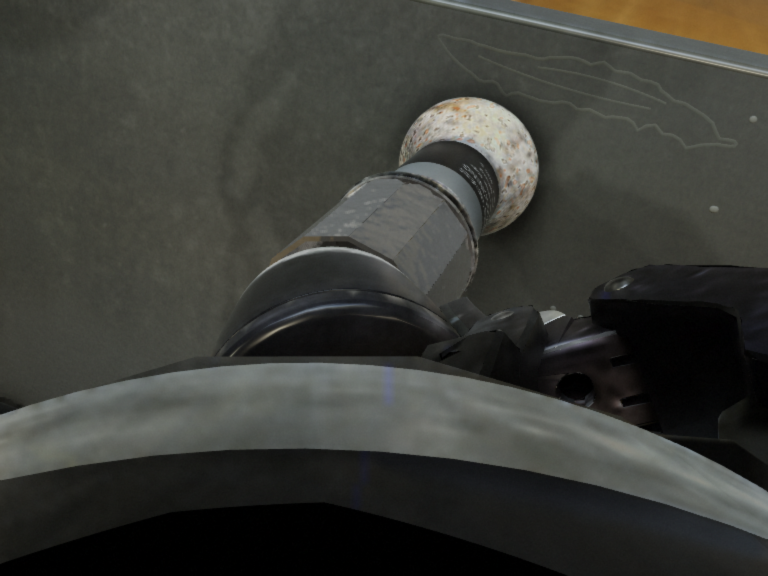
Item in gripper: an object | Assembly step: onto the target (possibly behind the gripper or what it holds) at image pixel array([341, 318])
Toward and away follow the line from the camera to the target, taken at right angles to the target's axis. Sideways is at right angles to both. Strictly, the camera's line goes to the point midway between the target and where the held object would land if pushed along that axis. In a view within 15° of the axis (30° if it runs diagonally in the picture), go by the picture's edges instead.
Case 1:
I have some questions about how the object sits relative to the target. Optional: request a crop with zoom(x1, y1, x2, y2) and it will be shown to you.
zoom(100, 40, 540, 480)
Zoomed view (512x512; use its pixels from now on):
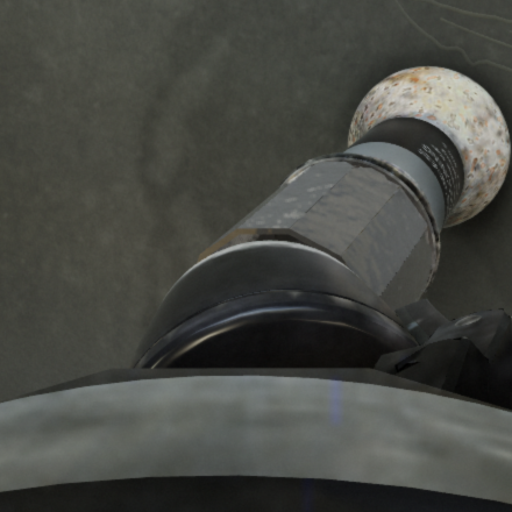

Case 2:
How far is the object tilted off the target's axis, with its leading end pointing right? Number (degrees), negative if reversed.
-17

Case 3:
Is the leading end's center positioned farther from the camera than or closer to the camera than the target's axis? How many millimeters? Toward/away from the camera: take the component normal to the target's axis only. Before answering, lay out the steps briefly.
Leading end at (268, 351), target at (280, 324)
Gap along the axis ≈ 16.2 mm
Pushed straight on, it lands at (297, 317)
Its miss has a component of 16.5 px closer to the camera
Scale that way ≈ 3.47 px/mm
Offset = 16.5 / 3.47 = 4.8 mm
Answer: Closer, 4.8 mm

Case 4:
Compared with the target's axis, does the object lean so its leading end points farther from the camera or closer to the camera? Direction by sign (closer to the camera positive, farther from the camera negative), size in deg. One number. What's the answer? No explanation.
-23

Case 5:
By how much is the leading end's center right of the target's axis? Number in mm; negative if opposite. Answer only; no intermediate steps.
2.0

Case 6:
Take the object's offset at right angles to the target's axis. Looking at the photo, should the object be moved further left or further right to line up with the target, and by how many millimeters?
Further left, 2.0 mm

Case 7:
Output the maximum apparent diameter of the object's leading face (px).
236 px

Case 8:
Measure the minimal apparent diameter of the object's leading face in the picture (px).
215 px

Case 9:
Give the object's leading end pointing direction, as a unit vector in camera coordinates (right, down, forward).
[-0.12, -0.33, 0.93]
